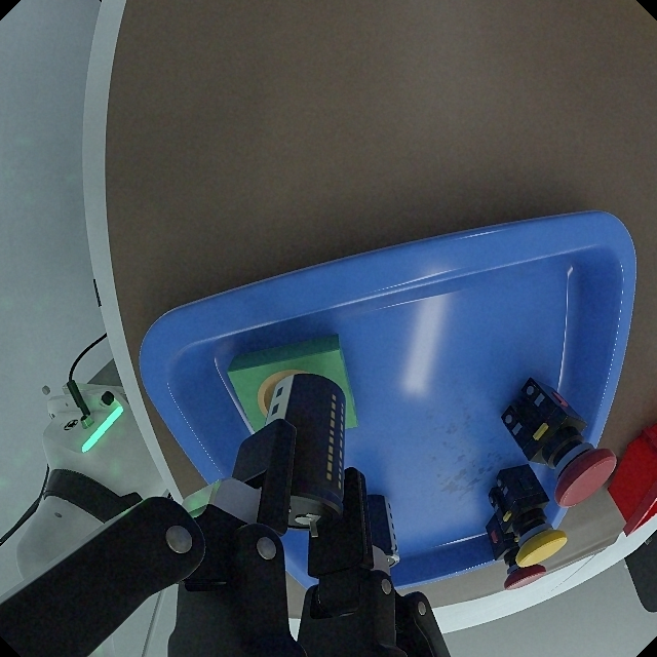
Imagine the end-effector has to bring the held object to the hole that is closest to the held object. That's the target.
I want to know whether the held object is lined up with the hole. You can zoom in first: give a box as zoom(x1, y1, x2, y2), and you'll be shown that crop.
zoom(90, 250, 470, 630)
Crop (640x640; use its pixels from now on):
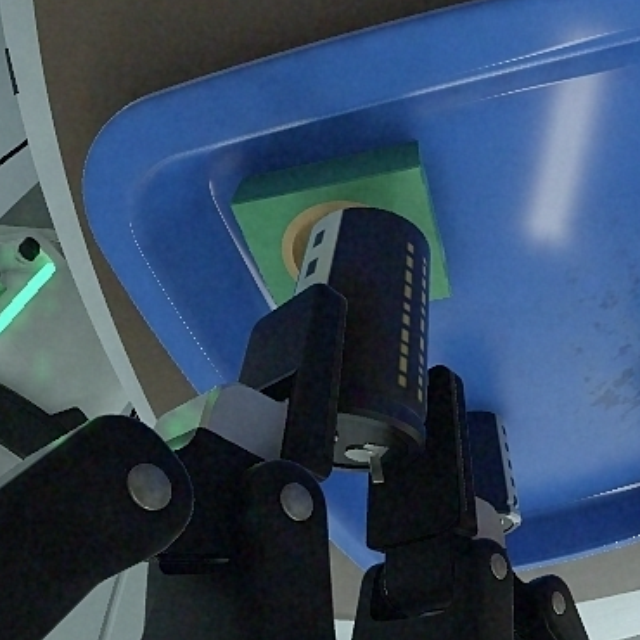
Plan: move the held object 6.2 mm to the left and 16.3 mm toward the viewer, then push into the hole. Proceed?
Not yet. That move goes the wrong way. Swing the held object's back end 3 deg to the right and 9 deg toward the viewer, pivoting on its leading end. Move the held object 6.2 mm to the left and 16.3 mm away from the viewer. Then guide it straight in.
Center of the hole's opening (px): [345, 255]
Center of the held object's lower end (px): [369, 250]
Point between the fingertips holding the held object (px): [360, 351]
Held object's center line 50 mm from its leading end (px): [342, 436]
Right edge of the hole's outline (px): [398, 261]
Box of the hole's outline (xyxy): [292, 210, 399, 295]
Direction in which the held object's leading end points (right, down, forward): [0.06, -0.53, 0.85]
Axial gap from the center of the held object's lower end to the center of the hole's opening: 18.0 mm
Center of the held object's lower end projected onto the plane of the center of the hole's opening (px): [371, 211]
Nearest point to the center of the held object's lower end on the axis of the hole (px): [340, 296]
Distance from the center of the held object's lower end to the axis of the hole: 17.5 mm
